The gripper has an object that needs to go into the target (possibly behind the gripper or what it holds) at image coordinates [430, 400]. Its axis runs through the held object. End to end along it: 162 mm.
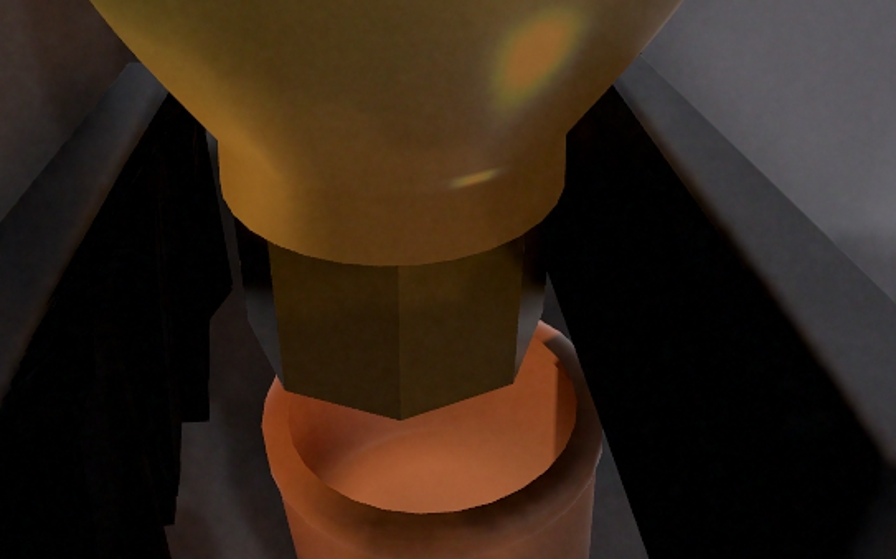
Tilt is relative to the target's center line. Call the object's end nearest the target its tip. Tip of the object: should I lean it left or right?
Right.
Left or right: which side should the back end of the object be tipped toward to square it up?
Left
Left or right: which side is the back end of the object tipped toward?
Right
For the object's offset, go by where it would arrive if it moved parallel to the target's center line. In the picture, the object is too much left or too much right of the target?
Too much left
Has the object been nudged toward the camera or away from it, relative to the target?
Away from it
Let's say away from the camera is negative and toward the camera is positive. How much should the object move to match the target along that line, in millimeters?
+2 mm
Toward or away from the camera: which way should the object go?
Toward the camera
